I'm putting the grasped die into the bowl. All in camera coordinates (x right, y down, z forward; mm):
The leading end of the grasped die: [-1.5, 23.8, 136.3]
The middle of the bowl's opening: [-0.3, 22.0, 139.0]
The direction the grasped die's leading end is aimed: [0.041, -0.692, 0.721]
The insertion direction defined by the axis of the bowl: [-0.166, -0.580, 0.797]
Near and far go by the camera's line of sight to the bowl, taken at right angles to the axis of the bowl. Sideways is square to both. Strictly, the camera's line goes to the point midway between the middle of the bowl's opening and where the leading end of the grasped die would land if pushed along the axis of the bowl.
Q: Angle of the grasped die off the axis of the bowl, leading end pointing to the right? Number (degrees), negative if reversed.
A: +13

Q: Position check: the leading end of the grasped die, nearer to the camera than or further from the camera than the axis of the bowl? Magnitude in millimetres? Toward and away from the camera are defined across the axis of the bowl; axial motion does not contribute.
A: Nearer, 0.4 mm

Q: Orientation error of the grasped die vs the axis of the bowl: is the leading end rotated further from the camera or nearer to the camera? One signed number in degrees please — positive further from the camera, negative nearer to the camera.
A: -6

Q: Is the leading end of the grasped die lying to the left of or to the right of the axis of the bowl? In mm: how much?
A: Left, 1.7 mm
